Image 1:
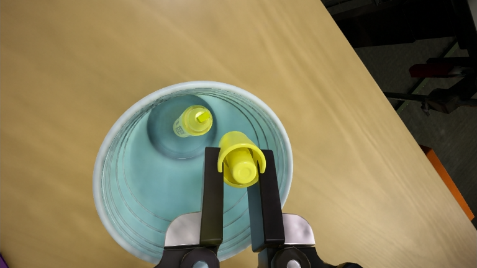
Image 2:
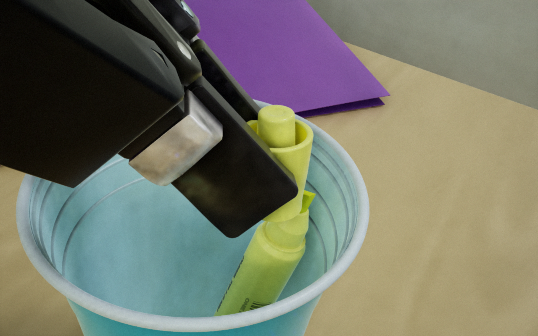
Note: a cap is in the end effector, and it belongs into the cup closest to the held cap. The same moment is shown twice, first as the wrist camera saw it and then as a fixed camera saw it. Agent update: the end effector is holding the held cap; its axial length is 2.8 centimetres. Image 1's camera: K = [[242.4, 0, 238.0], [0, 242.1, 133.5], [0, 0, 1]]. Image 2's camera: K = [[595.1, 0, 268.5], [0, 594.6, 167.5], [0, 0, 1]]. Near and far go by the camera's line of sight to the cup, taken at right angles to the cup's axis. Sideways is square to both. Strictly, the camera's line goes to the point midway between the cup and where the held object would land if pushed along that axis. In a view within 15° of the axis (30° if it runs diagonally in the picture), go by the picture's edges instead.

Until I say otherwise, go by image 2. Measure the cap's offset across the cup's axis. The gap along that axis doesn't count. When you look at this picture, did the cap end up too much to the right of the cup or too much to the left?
right

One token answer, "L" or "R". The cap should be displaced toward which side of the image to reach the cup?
L

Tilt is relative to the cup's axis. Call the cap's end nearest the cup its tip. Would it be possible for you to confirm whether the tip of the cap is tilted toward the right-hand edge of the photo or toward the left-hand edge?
It is tilted toward the right-hand edge.

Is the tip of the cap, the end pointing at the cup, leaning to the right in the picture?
Yes

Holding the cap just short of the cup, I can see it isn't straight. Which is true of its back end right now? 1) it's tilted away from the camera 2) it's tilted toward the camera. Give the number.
1

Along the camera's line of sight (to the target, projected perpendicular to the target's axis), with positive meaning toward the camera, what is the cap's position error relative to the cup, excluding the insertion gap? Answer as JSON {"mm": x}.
{"mm": 10}

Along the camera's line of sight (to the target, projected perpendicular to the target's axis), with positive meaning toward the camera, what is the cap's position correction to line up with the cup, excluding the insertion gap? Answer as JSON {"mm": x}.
{"mm": -10}
